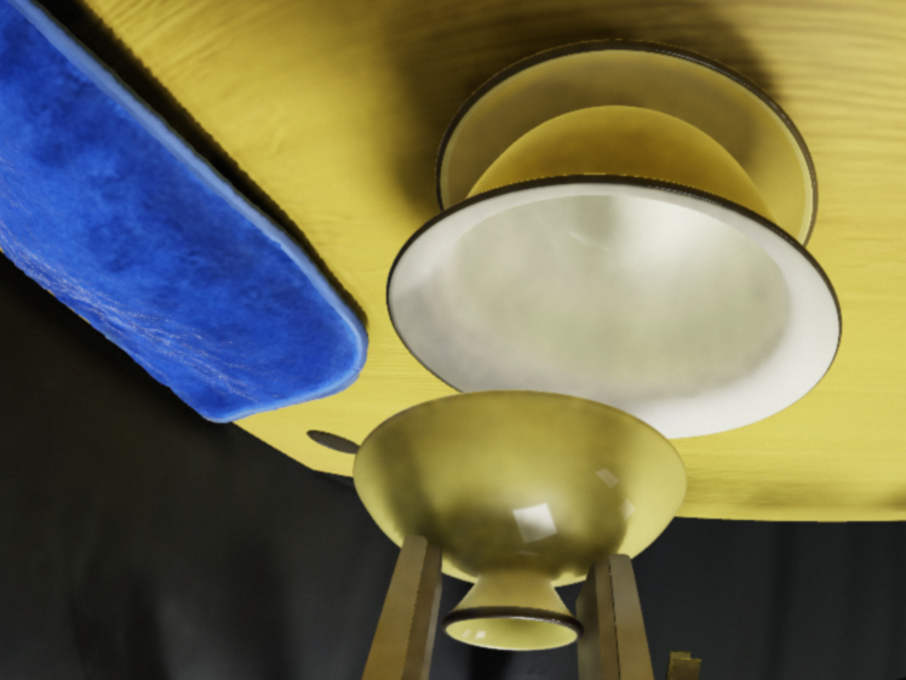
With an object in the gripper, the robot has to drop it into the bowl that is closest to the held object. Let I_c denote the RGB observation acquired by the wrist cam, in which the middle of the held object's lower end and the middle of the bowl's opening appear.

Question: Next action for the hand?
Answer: Swing the object's tail end 8° to the left and 18° further from the camera, pivoting on its leading end. Move the object 1.4 cm to the right and 2.6 cm nearer to the camera. Then guide it straight in.
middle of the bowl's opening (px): x=608, y=356
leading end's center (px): x=518, y=499
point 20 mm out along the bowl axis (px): x=598, y=451
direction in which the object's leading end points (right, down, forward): [0.06, -0.70, 0.71]
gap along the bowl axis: 2.6 cm
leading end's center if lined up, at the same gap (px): x=594, y=481
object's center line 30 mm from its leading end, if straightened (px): x=493, y=629
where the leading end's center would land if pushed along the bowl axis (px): x=537, y=397
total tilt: 20°
